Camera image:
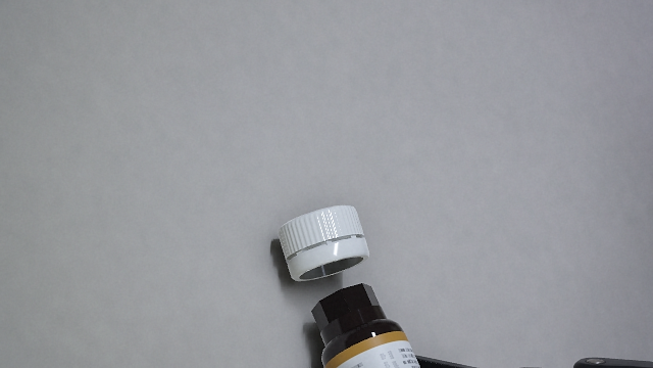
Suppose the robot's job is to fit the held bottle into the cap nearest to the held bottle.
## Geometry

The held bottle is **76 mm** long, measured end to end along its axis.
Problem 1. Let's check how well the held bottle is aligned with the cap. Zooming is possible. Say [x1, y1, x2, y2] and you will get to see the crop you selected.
[230, 198, 400, 368]
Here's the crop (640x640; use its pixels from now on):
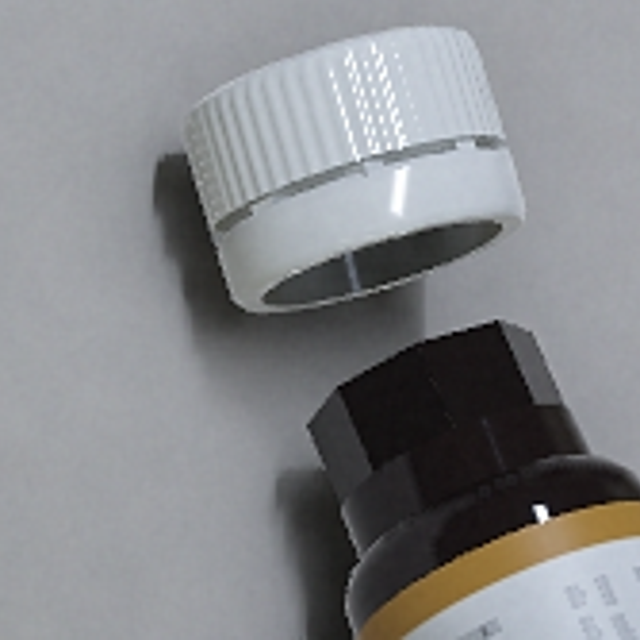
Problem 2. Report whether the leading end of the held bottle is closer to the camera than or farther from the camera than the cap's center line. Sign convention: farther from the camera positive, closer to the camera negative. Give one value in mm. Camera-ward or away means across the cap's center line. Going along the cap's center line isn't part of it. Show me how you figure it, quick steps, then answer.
Leading end at (419, 377), cap at (382, 263)
Gap along the axis ≈ 8.9 mm
Pushed straight in, it lands at (383, 262)
Its miss has a component of 0.7 px closer to the camera
Scale that way ≈ 2.35 px/mm
Offset = 0.7 / 2.35 = 0.3 mm
So: -0.3
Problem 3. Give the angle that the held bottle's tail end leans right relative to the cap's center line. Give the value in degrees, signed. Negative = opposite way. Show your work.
Leading end at (419, 377)
10 mm back along its center line: (473, 499)
If it were straight, that would be at (459, 507)
The difference has a component of 15.6 px right
At about 13.71 px/mm, that's 15.6 / 13.71 = 1.1 mm
Its tail end leans asin(1.1 / 10) = 6° that way, so its leading end points left
So: +6
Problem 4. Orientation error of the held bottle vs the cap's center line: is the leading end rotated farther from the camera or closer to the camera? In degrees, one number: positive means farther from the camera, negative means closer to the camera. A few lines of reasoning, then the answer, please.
Leading end at (419, 377)
10 mm back along its center line: (473, 499)
If it were straight, that would be at (459, 507)
The difference has a component of 2.2 px closer to the camera
At about 2.02 px/mm, that's 2.2 / 2.02 = 1.1 mm
Its tail end leans asin(1.1 / 10) = 6° that way, so its leading end points farther from the camera
So: +6
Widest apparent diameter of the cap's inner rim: 250 px
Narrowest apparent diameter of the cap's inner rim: 43 px
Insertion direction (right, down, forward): [-0.29, -0.93, 0.20]
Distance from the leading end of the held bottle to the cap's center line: 0.3 mm
